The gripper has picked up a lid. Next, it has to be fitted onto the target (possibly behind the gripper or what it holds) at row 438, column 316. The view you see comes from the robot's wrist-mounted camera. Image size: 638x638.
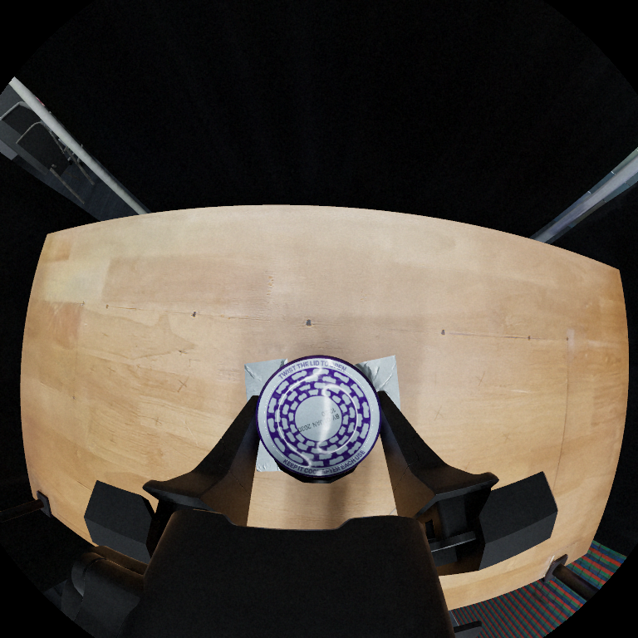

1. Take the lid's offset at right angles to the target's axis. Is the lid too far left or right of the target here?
right
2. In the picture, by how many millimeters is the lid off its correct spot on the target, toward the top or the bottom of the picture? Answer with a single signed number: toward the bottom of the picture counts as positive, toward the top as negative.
-14.6 mm
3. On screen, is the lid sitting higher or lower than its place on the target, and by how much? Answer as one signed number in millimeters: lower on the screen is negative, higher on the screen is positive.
+14.6 mm
